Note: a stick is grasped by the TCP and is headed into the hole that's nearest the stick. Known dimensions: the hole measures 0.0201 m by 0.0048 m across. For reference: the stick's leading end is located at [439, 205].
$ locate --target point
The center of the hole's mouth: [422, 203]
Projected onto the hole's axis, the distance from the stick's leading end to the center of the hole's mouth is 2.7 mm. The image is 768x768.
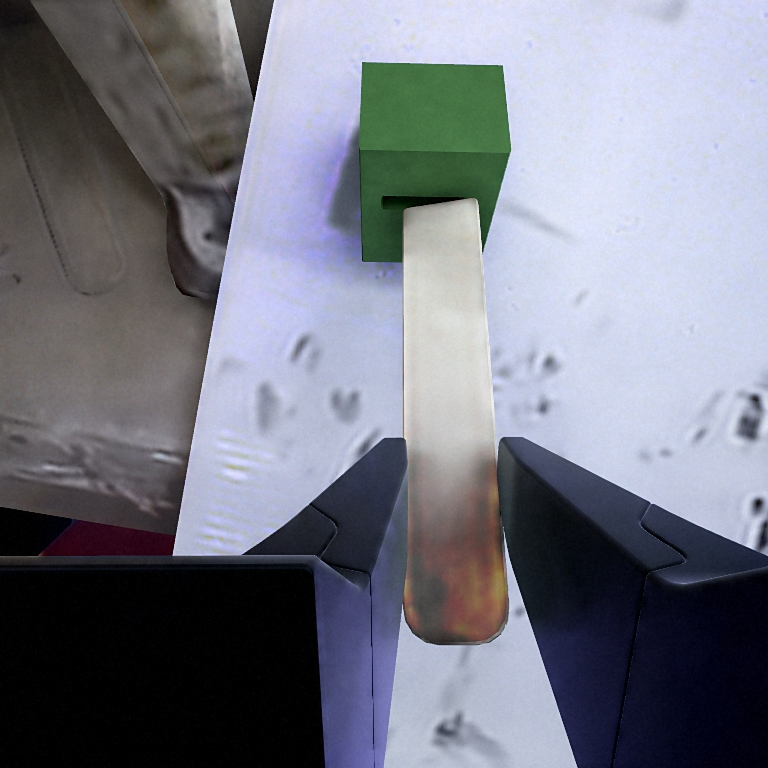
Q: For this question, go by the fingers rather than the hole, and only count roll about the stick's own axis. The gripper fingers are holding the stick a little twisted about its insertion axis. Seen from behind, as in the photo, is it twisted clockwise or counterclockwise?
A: Counterclockwise
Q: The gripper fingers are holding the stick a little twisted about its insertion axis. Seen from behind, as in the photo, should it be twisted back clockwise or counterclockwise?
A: Clockwise
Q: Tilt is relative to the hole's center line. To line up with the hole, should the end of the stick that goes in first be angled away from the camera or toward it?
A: toward
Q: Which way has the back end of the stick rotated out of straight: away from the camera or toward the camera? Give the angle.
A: Toward the camera, 3°
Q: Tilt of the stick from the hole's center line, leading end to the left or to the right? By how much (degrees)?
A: 0 degrees
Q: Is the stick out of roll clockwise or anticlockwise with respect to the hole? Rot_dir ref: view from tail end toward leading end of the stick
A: Anticlockwise
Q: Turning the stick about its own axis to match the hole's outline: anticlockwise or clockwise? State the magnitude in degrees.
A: 14 degrees clockwise
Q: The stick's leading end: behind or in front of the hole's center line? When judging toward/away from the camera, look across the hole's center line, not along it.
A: In front
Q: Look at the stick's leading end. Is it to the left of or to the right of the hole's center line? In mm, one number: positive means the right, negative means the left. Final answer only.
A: 4.1
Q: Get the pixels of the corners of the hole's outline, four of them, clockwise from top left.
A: [381, 195], [465, 197], [462, 211], [381, 209]
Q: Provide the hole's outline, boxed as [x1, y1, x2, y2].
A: [381, 195, 465, 211]
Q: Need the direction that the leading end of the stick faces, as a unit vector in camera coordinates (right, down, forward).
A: [0.01, -0.89, 0.46]
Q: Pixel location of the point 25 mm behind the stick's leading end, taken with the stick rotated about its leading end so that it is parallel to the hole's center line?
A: [443, 295]
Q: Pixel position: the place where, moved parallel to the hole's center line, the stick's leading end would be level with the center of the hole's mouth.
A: [439, 196]
